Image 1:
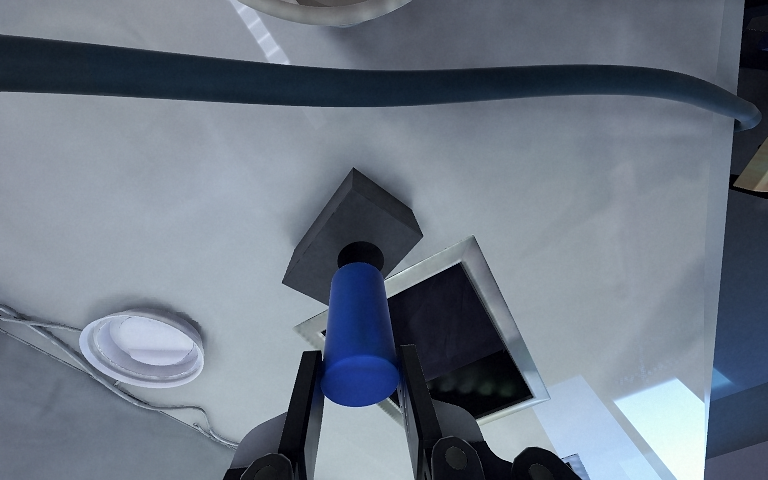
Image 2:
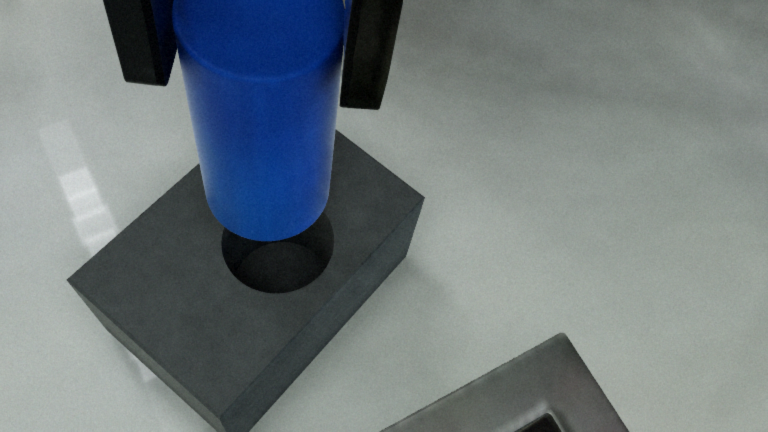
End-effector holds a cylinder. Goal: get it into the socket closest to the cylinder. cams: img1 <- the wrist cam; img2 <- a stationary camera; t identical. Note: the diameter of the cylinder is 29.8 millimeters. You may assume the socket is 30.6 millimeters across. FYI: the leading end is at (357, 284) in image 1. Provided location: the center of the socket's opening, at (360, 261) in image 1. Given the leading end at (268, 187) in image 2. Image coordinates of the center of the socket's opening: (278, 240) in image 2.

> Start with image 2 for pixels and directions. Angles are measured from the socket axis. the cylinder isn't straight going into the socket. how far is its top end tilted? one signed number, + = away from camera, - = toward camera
+1.6°
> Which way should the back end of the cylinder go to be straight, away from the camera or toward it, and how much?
Toward the camera, 1.6 degrees.
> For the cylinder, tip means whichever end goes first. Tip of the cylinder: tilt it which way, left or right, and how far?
1.5° to the right
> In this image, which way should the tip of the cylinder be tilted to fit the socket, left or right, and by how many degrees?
Right, 1.5 degrees
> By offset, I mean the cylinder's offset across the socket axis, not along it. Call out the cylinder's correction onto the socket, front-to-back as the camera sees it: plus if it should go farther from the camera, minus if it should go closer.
-2.6 mm
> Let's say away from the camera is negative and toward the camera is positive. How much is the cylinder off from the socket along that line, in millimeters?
-2.6 mm
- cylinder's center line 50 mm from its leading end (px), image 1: (360, 358)
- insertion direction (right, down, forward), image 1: [-0.08, -0.49, 0.87]
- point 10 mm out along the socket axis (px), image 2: (277, 224)
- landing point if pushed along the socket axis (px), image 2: (272, 232)
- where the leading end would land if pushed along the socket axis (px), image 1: (357, 258)
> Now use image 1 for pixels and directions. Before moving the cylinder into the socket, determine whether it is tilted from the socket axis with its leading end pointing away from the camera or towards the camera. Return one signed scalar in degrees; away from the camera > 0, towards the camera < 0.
1.9
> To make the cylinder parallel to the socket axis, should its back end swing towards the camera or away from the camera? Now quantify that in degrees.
away, 1.9°
